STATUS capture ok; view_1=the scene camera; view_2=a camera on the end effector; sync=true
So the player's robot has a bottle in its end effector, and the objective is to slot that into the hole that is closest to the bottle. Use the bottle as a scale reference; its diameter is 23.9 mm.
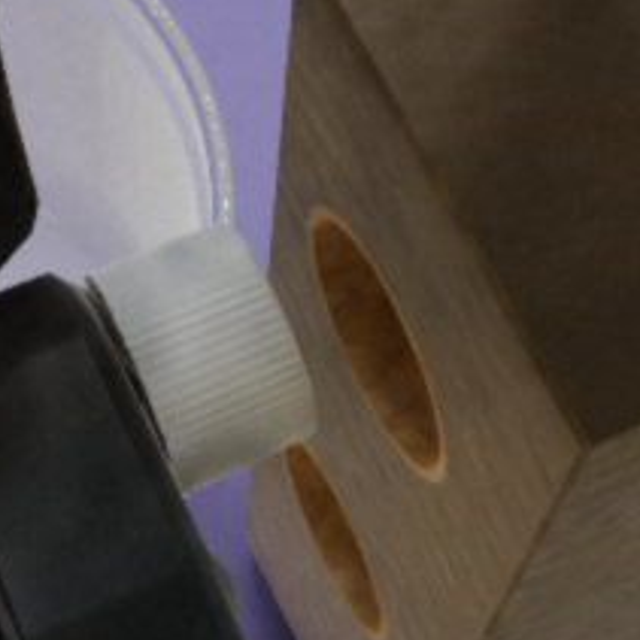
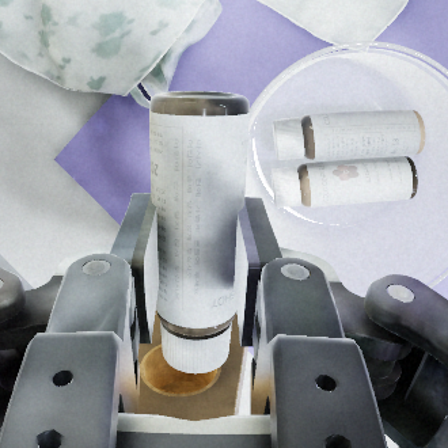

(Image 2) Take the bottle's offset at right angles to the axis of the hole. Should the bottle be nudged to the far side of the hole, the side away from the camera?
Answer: Yes

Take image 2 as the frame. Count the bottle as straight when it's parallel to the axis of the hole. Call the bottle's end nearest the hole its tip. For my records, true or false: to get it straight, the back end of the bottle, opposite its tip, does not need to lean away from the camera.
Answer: True

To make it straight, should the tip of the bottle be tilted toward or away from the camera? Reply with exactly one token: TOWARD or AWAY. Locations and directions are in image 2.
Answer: AWAY

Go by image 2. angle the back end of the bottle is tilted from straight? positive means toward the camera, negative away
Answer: -2°

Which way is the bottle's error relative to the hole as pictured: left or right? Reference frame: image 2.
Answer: Right

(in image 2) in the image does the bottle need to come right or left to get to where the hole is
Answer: left

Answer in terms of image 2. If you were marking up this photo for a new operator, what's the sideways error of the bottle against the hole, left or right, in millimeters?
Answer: Right, 5.1 mm
